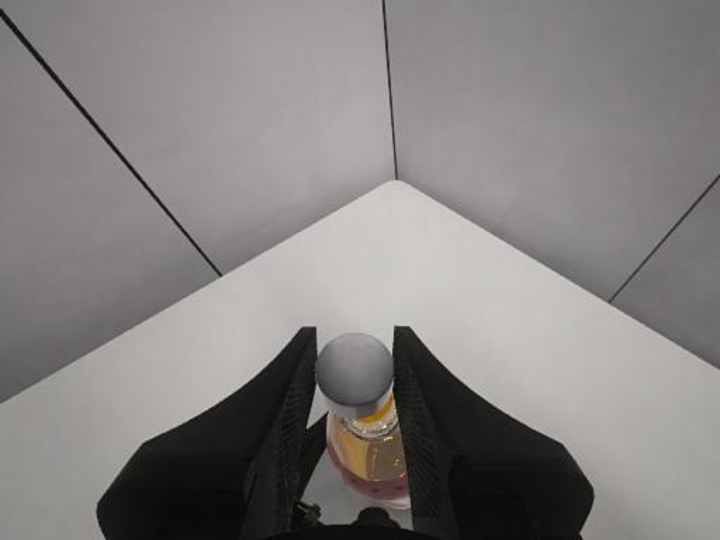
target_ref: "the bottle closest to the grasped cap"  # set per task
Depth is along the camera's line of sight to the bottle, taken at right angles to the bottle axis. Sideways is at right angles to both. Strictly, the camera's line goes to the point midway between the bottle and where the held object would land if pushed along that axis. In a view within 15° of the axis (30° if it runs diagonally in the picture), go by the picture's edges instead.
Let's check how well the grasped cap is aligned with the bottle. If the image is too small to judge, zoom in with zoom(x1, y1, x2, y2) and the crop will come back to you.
zoom(290, 310, 440, 460)
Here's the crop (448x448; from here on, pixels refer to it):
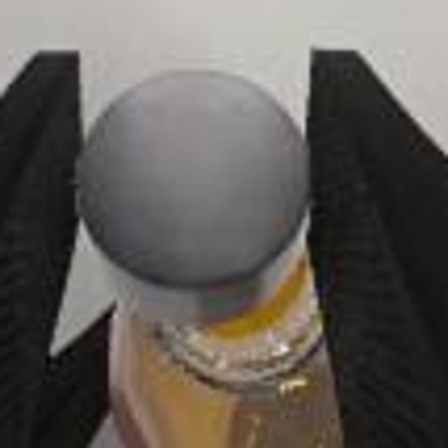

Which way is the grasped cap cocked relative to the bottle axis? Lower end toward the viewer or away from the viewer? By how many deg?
toward, 3 degrees

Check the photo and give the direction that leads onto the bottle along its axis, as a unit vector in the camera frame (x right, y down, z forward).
[0.16, 0.63, 0.76]

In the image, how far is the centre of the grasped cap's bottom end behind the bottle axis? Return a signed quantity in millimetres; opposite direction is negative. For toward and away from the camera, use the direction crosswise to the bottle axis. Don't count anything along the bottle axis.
4

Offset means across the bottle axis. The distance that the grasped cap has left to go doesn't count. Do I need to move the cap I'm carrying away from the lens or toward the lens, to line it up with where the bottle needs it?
I need to move it toward the lens.

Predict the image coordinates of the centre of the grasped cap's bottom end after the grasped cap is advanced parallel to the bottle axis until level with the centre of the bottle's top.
[203, 226]

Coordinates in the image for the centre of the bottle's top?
[230, 247]

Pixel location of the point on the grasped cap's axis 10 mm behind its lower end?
[194, 175]

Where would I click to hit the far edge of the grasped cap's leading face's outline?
[154, 123]

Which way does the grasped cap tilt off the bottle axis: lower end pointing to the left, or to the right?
left

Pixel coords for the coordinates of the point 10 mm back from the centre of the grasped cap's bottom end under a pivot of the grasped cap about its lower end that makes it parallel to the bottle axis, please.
[182, 184]

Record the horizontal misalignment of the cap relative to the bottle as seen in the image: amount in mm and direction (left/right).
2 mm left

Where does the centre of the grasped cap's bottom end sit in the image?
[196, 212]

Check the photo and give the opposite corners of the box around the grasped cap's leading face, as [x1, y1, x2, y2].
[85, 115, 307, 328]
